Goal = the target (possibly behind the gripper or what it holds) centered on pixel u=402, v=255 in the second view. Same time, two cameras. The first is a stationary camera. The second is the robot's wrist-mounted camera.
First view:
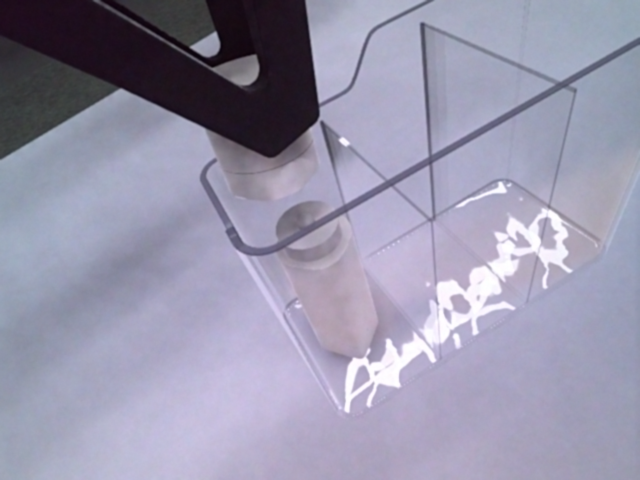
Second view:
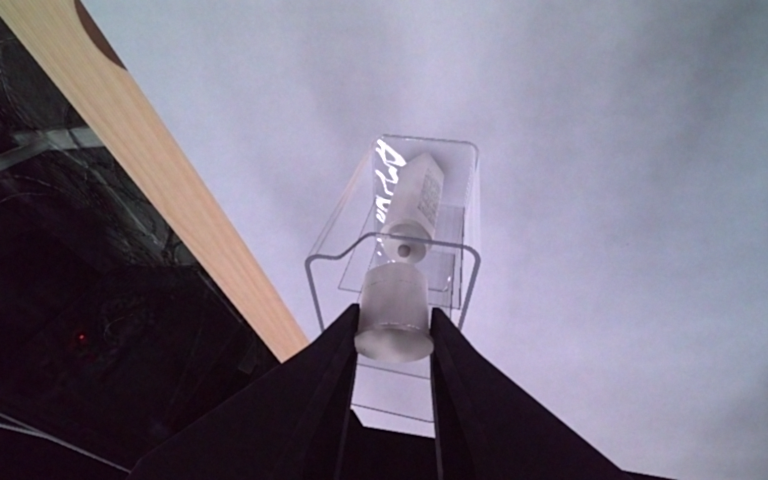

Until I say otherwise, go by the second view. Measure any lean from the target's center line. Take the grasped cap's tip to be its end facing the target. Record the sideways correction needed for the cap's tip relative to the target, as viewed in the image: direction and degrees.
Right, 10°

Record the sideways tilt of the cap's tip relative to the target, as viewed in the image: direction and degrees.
Left, 10°

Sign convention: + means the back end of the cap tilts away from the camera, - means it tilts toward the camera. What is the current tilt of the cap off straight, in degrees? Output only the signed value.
+4

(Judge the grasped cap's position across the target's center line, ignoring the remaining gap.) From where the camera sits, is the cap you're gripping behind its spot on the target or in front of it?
In front

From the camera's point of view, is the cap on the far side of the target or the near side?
The near side
